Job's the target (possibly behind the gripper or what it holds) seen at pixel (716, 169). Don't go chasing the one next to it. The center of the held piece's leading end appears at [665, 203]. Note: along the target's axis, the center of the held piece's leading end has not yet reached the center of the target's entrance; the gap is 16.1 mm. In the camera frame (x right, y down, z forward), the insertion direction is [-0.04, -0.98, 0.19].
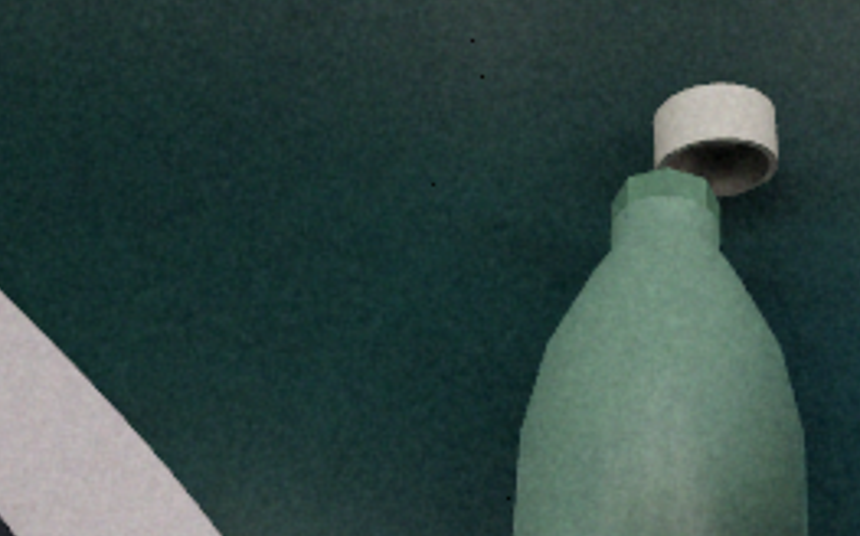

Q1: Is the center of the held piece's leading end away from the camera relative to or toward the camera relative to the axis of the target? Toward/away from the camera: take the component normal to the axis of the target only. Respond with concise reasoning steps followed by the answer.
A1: Leading end at [665, 203], target at [716, 169]
Gap along the axis ≈ 16.1 mm
Pushed straight in, it lands at [662, 140]
Its miss has a component of 32.4 px toward the camera
Scale that way ≈ 2.02 px/mm
Offset = 32.4 / 2.02 = 16.0 mm
Answer: toward
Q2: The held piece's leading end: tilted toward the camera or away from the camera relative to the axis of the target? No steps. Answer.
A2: away
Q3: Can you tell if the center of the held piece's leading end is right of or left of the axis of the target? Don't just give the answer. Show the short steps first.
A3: Leading end at [665, 203], target at [716, 169]
Gap along the axis ≈ 16.1 mm
Pushed straight in, it lands at [662, 140]
Its miss has a component of 52.3 px left
Scale that way ≈ 4.13 px/mm
Offset = 52.3 / 4.13 = 12.7 mm
Answer: left
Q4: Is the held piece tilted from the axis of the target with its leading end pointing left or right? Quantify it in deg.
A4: right, 3°
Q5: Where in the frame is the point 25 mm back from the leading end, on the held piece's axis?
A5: [664, 292]
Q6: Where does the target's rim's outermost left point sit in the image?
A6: [663, 173]
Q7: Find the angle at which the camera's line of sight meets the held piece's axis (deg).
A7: 51°
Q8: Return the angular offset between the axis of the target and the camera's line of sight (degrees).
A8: 63°
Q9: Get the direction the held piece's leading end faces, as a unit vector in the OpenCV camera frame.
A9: [0.03, -0.91, 0.41]
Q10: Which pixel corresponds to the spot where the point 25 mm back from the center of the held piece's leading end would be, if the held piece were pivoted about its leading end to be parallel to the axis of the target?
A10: [670, 304]
